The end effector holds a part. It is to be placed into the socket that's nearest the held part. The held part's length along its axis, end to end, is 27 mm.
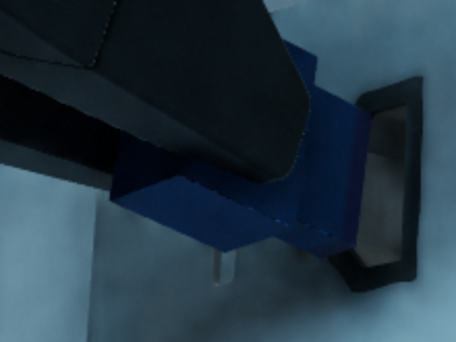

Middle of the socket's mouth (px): (374, 187)
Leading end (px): (340, 187)
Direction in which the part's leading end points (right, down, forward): [0.69, 0.38, 0.61]
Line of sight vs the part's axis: 54.3°
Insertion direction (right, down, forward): [0.71, 0.22, 0.67]
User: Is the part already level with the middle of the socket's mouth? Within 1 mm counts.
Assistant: No
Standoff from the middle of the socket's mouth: 5 mm
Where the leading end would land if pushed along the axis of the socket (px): (372, 195)
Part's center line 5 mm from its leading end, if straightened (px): (306, 179)
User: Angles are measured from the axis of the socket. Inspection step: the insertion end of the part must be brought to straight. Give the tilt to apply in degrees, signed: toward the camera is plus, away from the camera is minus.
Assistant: -2.9°
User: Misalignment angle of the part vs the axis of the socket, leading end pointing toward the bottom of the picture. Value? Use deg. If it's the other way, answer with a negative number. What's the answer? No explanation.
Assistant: 9.4
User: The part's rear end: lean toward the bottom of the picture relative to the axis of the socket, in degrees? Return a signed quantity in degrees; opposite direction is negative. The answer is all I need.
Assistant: -9.4
